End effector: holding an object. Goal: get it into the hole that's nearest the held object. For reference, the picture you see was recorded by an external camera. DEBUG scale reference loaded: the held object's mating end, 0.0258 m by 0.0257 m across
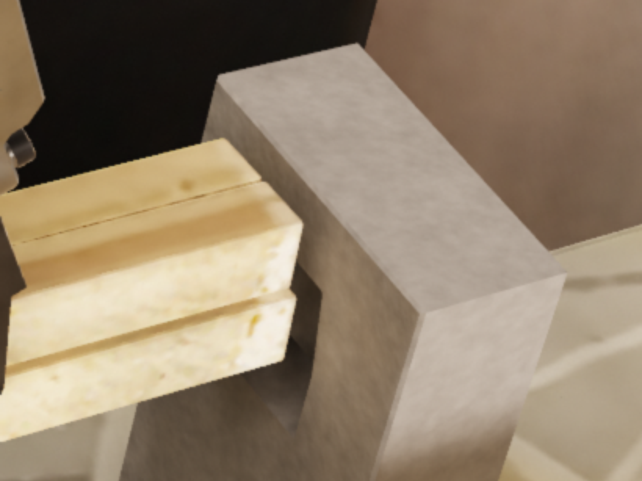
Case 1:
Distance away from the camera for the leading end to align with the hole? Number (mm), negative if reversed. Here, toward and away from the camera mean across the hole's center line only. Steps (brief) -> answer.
Leading end at (256, 247), hole at (263, 313)
Gap along the axis ≈ 2.7 mm
Pushed straight in, it lands at (270, 243)
Its miss has a component of 24.8 px towards the camera
Scale that way ≈ 3.27 px/mm
Offset = 24.8 / 3.27 = 7.6 mm
Answer: 7.6
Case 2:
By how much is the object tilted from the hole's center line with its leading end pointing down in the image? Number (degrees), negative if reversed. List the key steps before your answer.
Leading end at (256, 247)
30 mm back along its center line: (92, 292)
If it were straight, that would be at (93, 290)
The difference has a component of 1.5 px down in the image
At about 6.56 px/mm, that's 1.5 / 6.56 = 0.2 mm
Its back end leans asin(0.2 / 30) = 0° that way
Answer: 0
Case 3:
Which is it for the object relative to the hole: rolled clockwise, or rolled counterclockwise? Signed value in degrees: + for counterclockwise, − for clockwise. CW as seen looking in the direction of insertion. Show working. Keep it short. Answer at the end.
Across its leading end, its midline runs from (243, 310) to (269, 182)
Matched to the hole, that would run from (241, 307) to (271, 185)
So it's rolled about 3° counterclockwise
Answer: 3
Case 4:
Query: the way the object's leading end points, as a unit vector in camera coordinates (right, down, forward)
[0.80, -0.22, 0.56]
